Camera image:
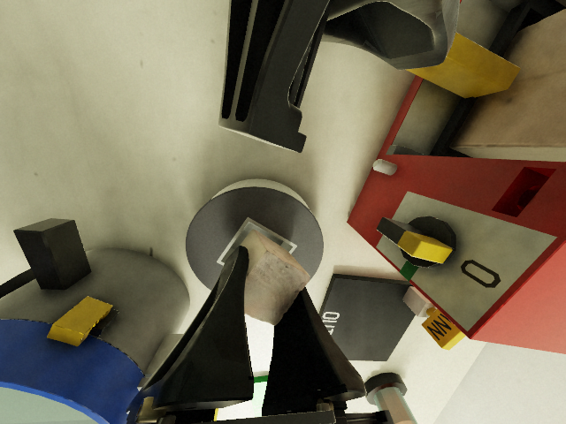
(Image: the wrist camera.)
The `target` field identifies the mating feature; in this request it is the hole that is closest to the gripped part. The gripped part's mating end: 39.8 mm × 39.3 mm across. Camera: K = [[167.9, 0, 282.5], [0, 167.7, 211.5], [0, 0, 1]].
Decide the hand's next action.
Tilt the gripped part's back end 15 degrees left and 10 degrees away from the camera, pivoting on its leading end. Turn it 7 degrees counterclockwise, as seen from its back end. Then guide it straight in.
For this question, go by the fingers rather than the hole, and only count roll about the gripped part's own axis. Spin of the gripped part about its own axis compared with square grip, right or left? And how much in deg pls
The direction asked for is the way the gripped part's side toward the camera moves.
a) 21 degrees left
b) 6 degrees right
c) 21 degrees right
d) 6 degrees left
b
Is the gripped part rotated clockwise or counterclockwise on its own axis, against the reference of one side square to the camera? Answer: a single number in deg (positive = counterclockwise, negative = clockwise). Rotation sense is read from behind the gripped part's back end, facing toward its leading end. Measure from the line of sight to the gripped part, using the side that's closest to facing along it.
+31
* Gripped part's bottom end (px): (256, 259)
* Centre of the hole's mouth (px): (257, 253)
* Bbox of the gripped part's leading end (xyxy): [220, 227, 288, 288]
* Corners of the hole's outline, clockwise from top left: (247, 220), (293, 246), (264, 282), (220, 261)
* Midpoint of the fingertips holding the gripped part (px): (263, 264)
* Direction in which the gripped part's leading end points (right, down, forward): [-0.36, -0.21, 0.91]
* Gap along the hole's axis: 8 mm
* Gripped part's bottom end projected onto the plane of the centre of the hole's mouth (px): (257, 253)
